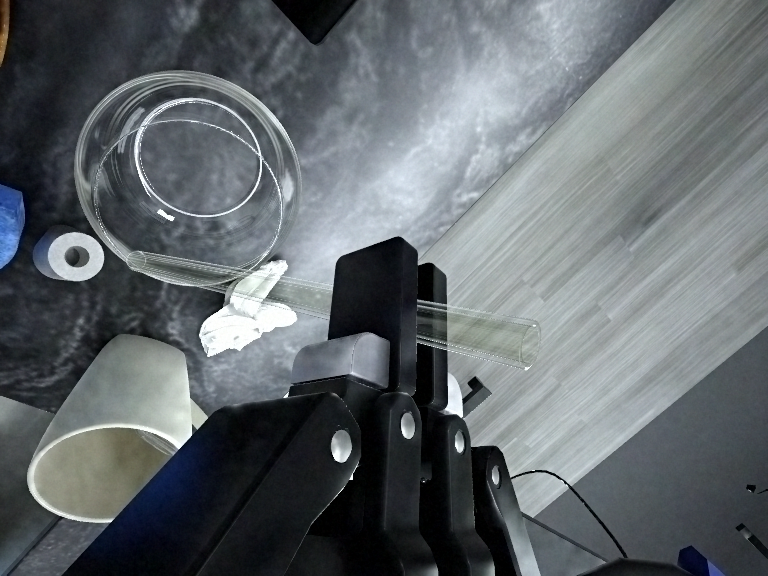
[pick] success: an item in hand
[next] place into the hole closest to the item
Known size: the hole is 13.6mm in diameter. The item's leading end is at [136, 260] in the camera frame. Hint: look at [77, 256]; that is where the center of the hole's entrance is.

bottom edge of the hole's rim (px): [77, 267]
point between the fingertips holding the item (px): [391, 266]
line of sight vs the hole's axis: 17°
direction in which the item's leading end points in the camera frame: [-0.74, -0.12, 0.66]
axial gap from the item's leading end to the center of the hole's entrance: 84 mm
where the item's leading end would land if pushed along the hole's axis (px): [77, 259]
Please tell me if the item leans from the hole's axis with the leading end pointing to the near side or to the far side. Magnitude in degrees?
3° to the far side
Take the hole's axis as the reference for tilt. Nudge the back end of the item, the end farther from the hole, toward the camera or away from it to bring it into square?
Away from it
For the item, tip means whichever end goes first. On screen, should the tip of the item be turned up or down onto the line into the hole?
down
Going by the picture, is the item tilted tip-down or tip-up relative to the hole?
tip-up
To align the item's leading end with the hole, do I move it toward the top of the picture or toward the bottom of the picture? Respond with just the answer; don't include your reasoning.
up
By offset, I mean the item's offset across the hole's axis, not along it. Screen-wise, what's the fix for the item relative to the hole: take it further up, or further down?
Take it further up on the screen.
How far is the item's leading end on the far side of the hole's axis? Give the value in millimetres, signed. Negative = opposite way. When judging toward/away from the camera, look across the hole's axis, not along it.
0
